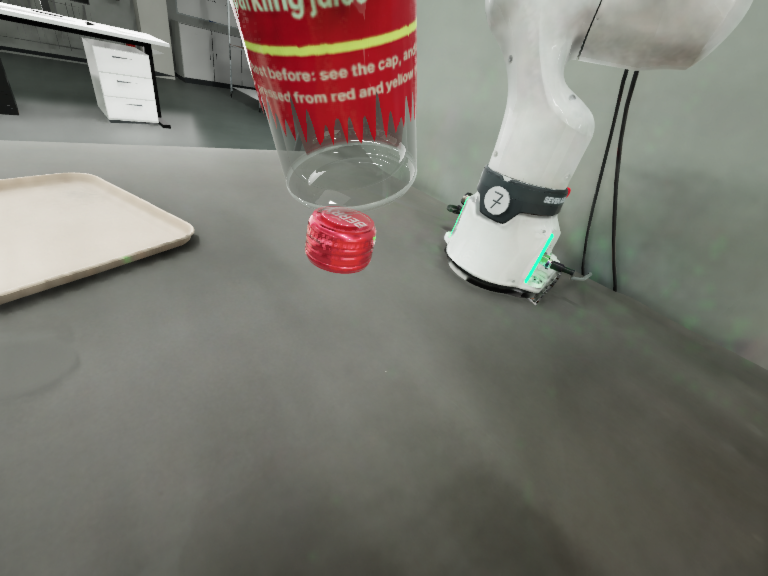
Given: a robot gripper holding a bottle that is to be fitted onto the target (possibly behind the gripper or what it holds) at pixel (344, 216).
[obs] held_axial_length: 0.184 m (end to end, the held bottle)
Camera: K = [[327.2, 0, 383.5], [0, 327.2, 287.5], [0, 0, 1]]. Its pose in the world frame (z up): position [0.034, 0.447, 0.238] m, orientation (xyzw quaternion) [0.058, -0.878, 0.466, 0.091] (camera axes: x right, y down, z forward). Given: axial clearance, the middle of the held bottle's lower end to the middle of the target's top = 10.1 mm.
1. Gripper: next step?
Tilt the bottle's rear end 16 degrees right and 15 degrees farther from the camera, pivoting on its leading end. Move the bottle 1.2 mm left and 14.3 mm closer to the camera. Then slide it straight on.
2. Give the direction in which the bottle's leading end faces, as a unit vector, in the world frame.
[-0.26, -0.26, -0.93]
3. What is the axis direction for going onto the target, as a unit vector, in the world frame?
[0.00, 0.00, -1.00]
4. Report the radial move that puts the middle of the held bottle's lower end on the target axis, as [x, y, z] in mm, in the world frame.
[0.5, 14.3, 0.0]
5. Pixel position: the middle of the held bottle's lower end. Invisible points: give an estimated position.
[353, 181]
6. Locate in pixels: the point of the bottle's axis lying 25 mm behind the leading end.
[343, 119]
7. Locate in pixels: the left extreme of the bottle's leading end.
[294, 184]
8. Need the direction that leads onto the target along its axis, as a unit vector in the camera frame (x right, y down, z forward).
[-0.21, 0.81, 0.55]
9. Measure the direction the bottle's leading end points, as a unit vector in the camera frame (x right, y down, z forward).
[0.06, 0.66, 0.75]
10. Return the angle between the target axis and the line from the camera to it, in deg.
67
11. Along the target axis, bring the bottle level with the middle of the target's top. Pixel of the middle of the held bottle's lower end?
[349, 204]
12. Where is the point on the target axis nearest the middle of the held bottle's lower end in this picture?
[348, 192]
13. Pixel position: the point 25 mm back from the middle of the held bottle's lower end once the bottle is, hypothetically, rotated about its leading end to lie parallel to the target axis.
[363, 116]
